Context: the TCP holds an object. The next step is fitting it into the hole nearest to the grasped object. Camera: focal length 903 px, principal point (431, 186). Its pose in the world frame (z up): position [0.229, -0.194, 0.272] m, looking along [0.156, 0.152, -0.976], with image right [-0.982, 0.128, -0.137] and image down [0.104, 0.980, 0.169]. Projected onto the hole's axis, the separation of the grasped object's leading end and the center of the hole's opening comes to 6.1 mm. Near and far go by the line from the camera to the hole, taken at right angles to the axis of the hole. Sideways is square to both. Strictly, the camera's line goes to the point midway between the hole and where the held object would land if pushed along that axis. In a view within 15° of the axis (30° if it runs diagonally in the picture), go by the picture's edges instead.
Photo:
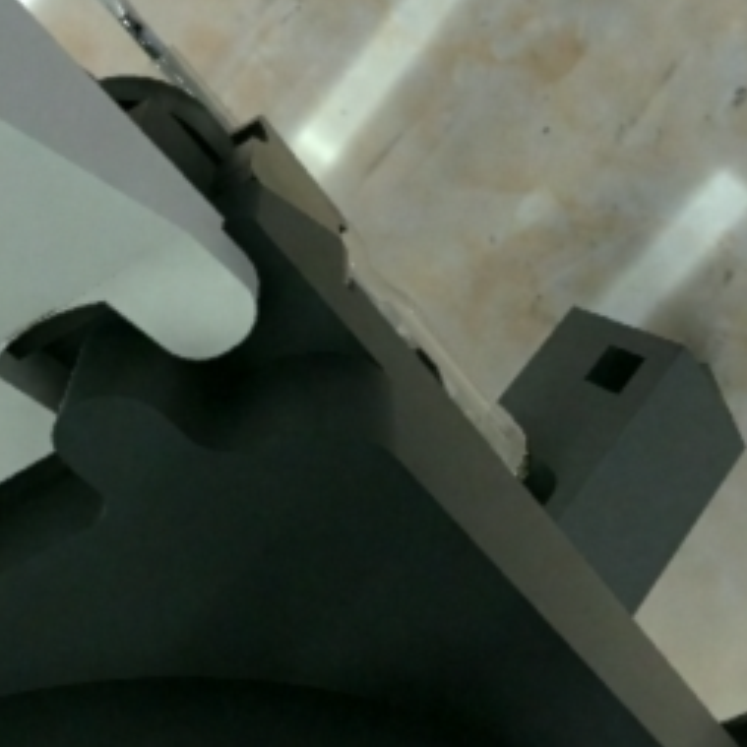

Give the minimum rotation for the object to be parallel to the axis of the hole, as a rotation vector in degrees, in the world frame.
[1, 0, 0]

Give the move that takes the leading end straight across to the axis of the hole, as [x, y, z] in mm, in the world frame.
[-0.4, 0.6, 1.5]

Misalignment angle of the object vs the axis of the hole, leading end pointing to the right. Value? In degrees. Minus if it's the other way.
0

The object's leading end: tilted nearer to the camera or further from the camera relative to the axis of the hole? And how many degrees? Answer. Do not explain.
further, 1 deg

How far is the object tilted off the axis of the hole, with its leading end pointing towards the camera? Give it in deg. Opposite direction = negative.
-1

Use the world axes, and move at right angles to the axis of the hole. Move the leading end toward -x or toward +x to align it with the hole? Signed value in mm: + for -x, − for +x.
+0.4

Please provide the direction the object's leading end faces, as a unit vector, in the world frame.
[-0.34, 0.83, -0.44]

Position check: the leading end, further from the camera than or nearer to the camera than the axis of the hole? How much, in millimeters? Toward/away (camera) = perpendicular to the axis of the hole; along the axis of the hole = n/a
further, 1.6 mm

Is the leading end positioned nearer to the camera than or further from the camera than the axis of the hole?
further

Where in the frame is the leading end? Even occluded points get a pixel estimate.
(509, 467)

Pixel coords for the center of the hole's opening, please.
(523, 488)

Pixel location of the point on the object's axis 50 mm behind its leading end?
(391, 327)

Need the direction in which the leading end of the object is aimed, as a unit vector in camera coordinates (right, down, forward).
[0.50, 0.70, 0.51]

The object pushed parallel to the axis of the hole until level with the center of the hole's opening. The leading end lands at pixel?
(522, 482)
